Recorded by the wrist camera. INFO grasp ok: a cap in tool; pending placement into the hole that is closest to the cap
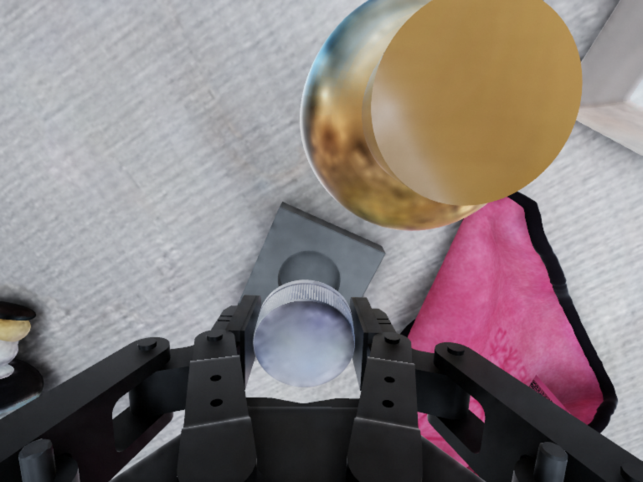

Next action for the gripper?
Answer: Move the cap 14.2 mm away from the viewer. Then push it straight in.

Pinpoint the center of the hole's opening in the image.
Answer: (309, 280)

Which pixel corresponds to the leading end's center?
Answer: (305, 322)

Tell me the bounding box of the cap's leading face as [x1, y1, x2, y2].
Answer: [258, 279, 351, 361]

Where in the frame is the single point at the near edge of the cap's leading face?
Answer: (309, 279)

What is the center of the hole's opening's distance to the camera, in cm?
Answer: 23.5 cm

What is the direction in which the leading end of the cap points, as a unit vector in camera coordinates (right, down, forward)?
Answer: [-0.01, -0.30, 0.95]

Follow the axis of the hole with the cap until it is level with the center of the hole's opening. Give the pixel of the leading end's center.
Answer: (311, 260)

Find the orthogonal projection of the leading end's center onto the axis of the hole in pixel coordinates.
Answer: (302, 350)
